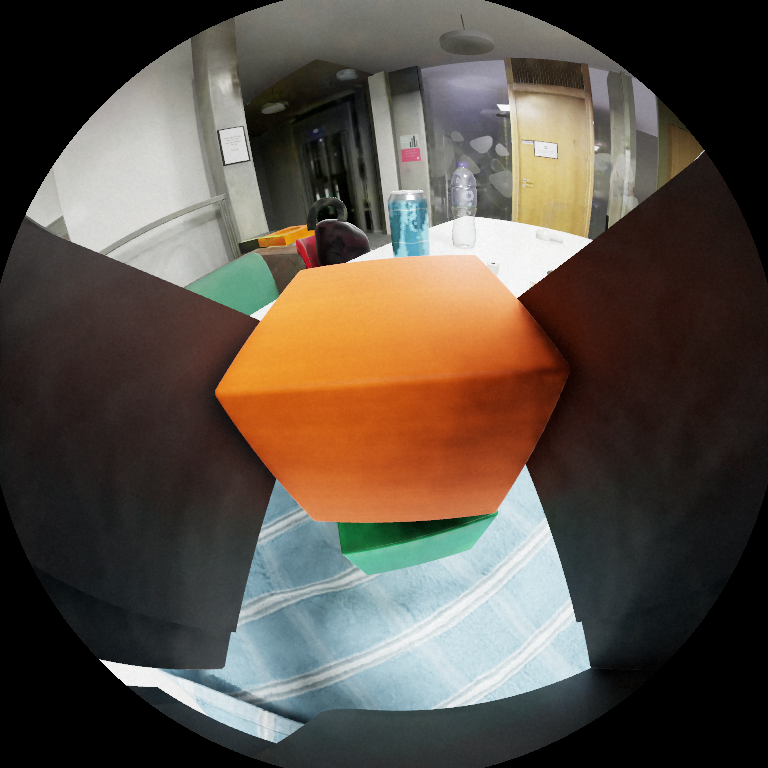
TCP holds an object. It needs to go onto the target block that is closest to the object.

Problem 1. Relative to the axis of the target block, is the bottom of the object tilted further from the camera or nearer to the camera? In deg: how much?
0°
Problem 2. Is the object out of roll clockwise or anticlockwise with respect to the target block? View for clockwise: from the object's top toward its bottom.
clockwise
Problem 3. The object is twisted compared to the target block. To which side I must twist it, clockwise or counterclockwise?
Counterclockwise
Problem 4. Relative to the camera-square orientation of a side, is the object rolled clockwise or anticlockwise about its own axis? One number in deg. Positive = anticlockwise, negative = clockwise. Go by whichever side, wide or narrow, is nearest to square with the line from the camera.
-3
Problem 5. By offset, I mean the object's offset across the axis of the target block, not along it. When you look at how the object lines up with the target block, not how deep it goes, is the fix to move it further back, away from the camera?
No
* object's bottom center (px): x=401, y=446
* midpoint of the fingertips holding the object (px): x=389, y=347
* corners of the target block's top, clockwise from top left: x=326, y=429, x=448, y=402, x=500, y=513, x=340, y=555
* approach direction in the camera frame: [0.10, 0.74, 0.67]
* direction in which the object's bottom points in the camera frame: [0.10, 0.73, 0.67]
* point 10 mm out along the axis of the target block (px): x=402, y=453
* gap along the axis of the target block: 11.1 mm
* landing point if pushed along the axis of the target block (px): x=403, y=464
